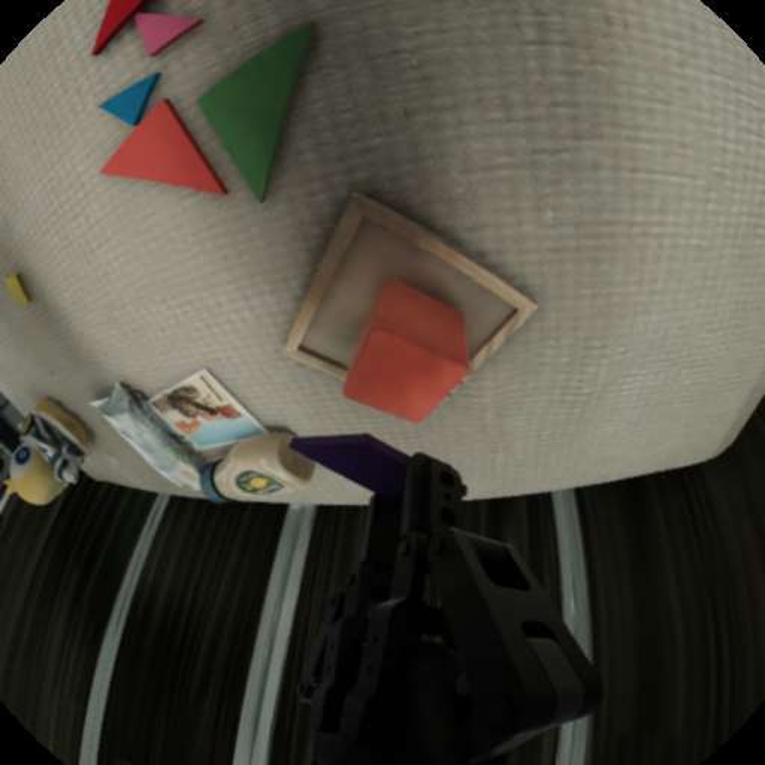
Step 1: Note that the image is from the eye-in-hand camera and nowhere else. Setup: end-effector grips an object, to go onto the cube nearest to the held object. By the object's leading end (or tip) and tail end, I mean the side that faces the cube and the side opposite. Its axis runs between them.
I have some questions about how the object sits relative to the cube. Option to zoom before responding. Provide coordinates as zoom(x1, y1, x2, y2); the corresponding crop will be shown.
zoom(260, 260, 550, 550)
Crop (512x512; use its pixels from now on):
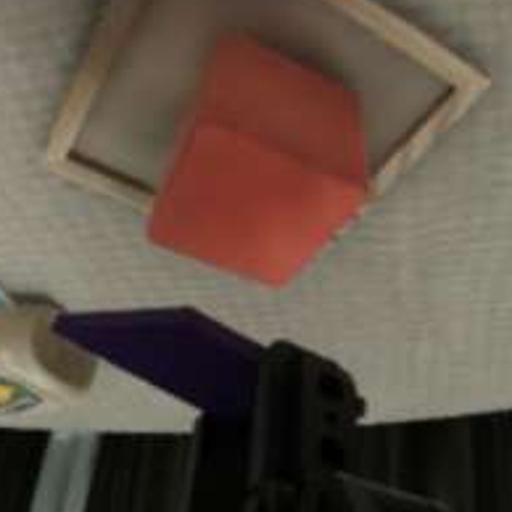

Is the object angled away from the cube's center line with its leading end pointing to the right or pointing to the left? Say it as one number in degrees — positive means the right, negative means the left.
6.1

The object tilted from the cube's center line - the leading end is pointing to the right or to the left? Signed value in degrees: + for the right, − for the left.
6.1

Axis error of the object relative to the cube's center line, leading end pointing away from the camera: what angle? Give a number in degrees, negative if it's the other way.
10.4

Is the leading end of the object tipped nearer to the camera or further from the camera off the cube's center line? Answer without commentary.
Further

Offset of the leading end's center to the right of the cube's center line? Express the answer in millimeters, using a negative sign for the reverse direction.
-5.8

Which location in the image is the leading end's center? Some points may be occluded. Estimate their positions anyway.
[211, 359]

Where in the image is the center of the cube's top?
[248, 220]

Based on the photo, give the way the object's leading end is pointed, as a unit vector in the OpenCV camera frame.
[0.20, -0.56, 0.80]

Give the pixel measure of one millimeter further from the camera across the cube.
2.4

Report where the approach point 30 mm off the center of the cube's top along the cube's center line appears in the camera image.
[241, 303]

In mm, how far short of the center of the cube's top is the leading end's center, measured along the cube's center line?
47.3 mm

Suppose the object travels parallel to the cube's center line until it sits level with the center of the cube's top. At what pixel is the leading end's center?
[228, 220]
